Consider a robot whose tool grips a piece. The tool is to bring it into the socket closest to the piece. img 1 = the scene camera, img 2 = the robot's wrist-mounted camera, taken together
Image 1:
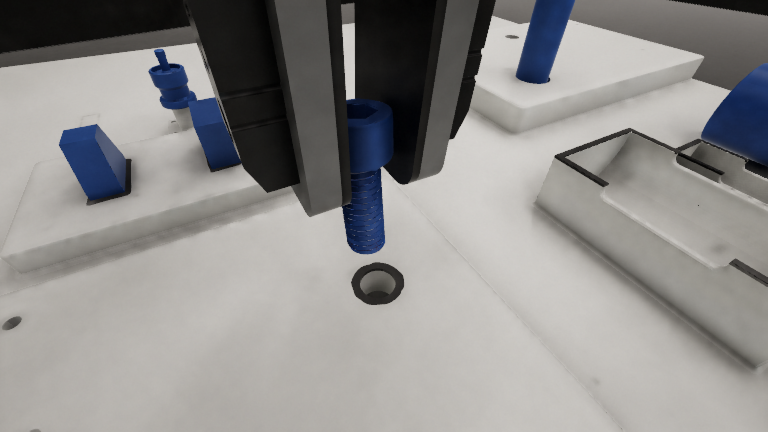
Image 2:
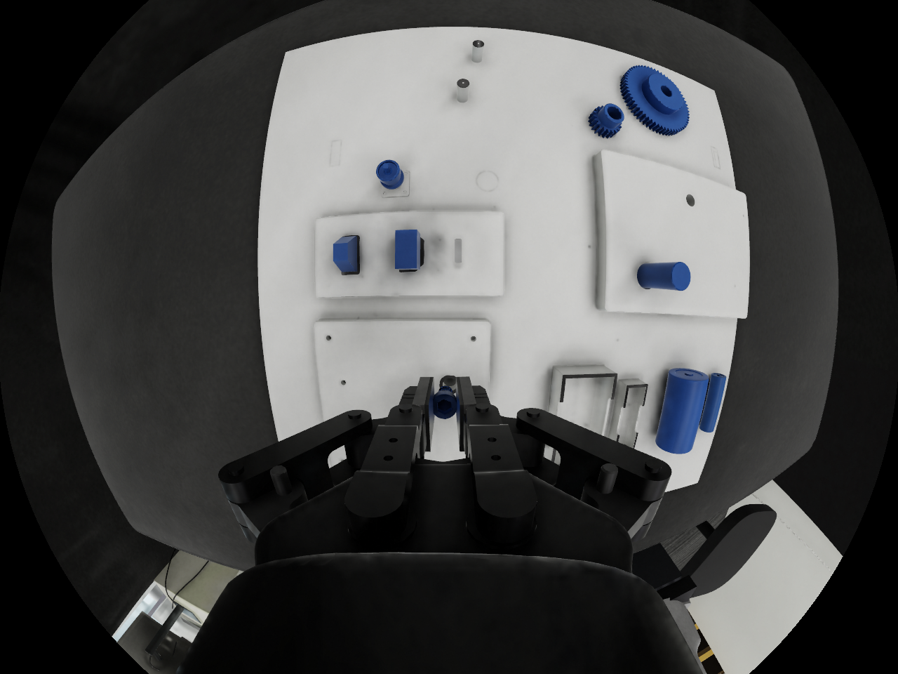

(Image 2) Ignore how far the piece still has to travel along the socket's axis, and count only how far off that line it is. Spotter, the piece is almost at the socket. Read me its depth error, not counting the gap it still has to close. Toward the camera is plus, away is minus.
+0.8 mm
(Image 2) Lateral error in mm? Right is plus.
-2.3 mm
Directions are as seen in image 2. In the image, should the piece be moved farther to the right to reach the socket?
Yes
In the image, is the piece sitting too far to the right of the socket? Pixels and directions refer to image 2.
No
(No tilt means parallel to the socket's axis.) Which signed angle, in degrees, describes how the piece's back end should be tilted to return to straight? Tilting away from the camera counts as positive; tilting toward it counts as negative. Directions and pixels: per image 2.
+6°
